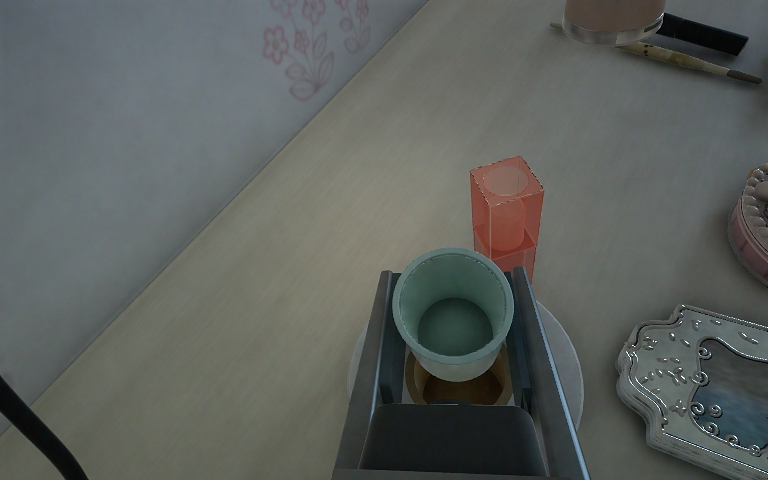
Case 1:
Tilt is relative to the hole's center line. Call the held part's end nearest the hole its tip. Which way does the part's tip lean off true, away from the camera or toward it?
Away
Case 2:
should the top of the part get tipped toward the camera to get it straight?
no
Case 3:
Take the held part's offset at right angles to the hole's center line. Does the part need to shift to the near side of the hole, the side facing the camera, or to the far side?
near
